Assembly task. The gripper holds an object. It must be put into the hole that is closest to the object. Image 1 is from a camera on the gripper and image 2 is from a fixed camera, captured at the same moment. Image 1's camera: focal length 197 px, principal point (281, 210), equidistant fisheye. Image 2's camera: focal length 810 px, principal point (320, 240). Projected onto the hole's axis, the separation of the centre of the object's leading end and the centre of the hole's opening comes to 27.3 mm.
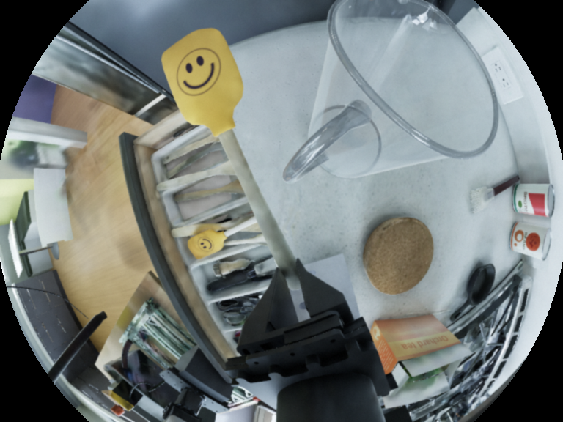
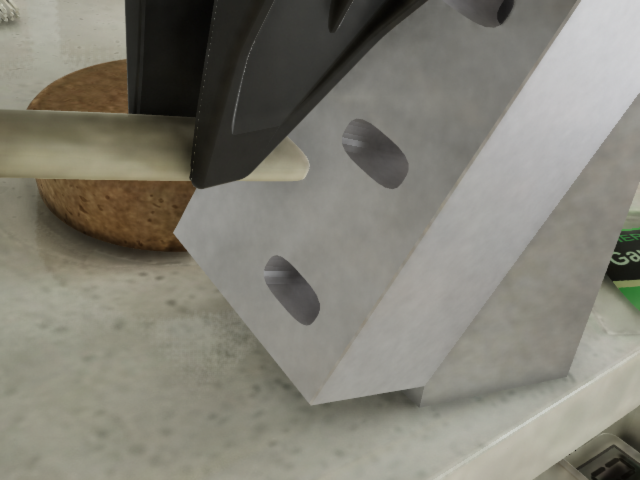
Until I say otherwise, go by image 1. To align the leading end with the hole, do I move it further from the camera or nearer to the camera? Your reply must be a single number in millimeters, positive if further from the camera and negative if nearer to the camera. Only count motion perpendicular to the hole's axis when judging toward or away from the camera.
-3.1
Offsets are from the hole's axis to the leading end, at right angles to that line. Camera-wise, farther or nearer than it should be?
Farther
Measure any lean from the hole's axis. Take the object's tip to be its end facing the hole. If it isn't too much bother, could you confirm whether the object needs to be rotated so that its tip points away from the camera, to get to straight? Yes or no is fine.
Yes
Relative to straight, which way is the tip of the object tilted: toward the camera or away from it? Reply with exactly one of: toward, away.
toward
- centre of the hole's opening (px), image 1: (309, 304)
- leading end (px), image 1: (299, 287)
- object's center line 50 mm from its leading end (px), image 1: (279, 247)
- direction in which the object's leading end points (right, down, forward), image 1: [0.38, 0.86, 0.34]
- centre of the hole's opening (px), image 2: (374, 153)
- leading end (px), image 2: (289, 151)
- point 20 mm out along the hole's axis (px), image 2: (317, 141)
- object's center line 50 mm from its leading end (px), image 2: (67, 143)
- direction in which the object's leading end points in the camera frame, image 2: [0.71, -0.05, 0.70]
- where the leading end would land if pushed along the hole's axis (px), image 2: (369, 165)
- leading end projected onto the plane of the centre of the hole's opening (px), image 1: (308, 302)
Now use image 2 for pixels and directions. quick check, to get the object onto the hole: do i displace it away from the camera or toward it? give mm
toward the camera, 0.7 mm
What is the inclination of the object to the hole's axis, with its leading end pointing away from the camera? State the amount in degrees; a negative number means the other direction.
-3
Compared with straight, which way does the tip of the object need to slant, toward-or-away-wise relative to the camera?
Away from the camera
